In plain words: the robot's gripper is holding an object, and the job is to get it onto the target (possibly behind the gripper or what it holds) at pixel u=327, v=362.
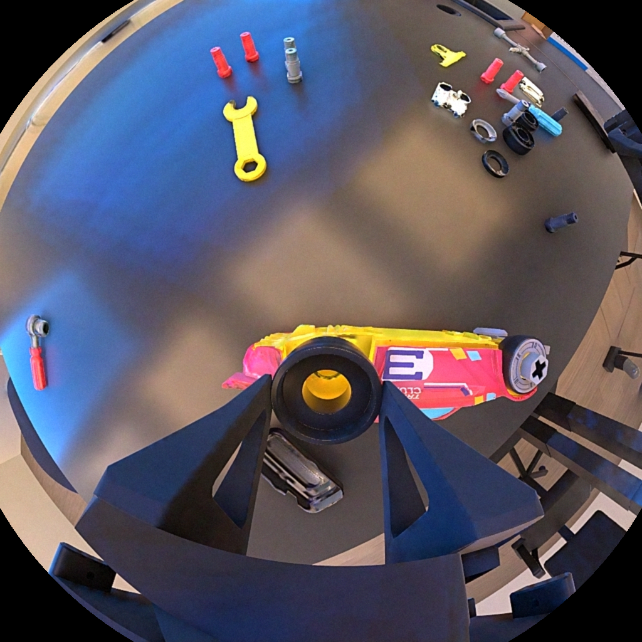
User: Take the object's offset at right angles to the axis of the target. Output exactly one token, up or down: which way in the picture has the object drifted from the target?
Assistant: down
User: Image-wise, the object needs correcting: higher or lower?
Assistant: Higher
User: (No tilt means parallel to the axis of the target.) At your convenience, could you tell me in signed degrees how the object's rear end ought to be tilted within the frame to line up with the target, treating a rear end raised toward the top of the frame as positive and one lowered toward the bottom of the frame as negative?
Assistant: +6.1°
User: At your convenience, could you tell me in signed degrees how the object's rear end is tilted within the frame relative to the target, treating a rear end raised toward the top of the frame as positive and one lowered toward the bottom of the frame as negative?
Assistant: -6.1°
